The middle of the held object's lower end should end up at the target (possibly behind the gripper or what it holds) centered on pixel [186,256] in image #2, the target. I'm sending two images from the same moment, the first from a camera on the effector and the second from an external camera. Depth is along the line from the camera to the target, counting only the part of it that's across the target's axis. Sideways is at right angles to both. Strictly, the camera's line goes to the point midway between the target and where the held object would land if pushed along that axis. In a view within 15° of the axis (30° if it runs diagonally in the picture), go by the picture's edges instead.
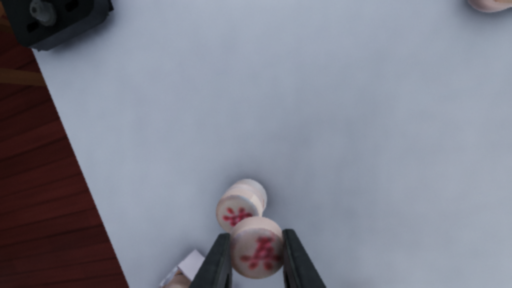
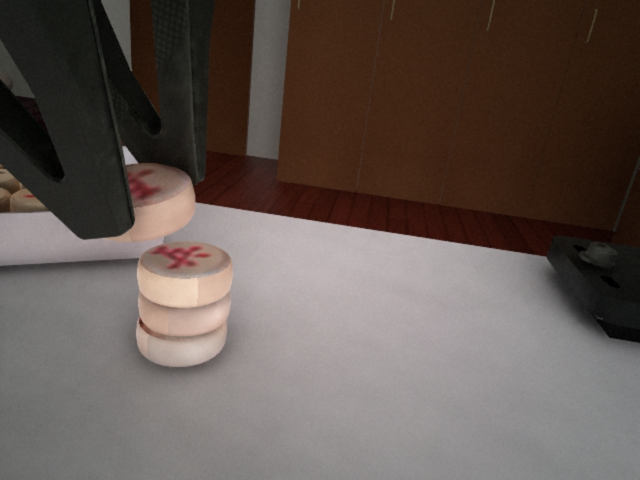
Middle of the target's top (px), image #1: (236, 216)
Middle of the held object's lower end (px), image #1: (256, 240)
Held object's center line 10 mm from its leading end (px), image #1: (256, 254)
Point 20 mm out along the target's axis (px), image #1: (224, 238)
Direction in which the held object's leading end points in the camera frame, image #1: [0.00, -0.18, 0.98]
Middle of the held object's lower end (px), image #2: (142, 217)
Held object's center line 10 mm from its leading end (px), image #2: (135, 181)
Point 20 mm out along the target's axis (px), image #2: (187, 189)
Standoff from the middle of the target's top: 15.2 mm
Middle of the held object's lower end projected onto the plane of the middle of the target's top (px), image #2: (143, 271)
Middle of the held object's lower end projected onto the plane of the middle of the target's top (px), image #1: (262, 222)
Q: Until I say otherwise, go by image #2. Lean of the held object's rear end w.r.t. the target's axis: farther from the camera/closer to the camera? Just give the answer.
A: Closer
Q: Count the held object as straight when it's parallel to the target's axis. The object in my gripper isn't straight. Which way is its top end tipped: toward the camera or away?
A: Toward the camera.
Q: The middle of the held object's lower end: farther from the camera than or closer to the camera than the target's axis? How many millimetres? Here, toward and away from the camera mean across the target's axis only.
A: Closer, 9.1 mm
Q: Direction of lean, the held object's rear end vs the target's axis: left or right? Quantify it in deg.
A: Left, 7.5°
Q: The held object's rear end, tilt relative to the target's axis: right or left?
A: Left
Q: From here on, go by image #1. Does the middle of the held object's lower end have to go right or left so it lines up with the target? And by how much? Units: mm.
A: Left, 14.1 mm
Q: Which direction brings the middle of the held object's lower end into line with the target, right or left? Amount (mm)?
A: Left, 14.1 mm
